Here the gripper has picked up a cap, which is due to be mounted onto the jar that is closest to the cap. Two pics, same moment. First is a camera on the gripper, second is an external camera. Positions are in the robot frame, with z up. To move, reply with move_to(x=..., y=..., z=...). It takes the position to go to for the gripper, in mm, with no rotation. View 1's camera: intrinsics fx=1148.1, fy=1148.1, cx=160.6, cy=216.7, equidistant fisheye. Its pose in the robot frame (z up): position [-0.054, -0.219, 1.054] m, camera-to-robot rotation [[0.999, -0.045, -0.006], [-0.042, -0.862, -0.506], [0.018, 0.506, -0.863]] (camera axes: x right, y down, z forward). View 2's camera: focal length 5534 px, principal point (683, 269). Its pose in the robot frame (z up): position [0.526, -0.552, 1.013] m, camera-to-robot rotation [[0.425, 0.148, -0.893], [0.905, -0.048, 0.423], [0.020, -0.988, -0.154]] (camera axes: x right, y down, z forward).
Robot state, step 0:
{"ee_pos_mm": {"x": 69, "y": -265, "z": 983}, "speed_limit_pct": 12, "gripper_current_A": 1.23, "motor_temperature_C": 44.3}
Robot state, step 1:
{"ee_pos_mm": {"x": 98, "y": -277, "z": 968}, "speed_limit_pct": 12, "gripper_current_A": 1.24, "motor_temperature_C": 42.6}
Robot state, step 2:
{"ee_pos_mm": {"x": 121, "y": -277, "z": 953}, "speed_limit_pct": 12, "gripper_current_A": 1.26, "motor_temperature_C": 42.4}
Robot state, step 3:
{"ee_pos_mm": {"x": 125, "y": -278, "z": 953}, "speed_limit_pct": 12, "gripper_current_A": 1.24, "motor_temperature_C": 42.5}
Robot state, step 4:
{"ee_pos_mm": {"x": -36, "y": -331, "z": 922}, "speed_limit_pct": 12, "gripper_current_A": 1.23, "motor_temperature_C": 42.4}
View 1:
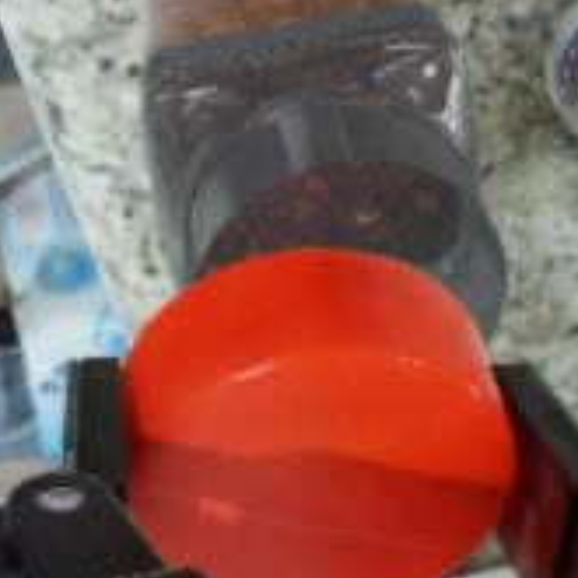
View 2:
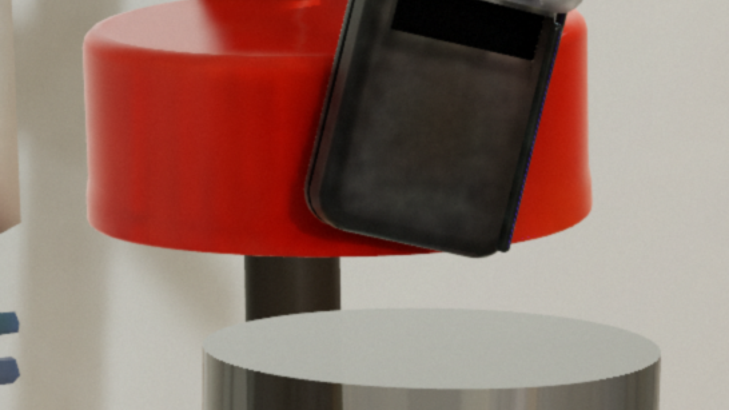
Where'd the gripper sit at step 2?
{"x": 121, "y": -277, "z": 953}

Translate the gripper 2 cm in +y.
move_to(x=-36, y=-311, z=922)

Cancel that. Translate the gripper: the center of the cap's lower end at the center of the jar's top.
move_to(x=-27, y=-324, z=909)
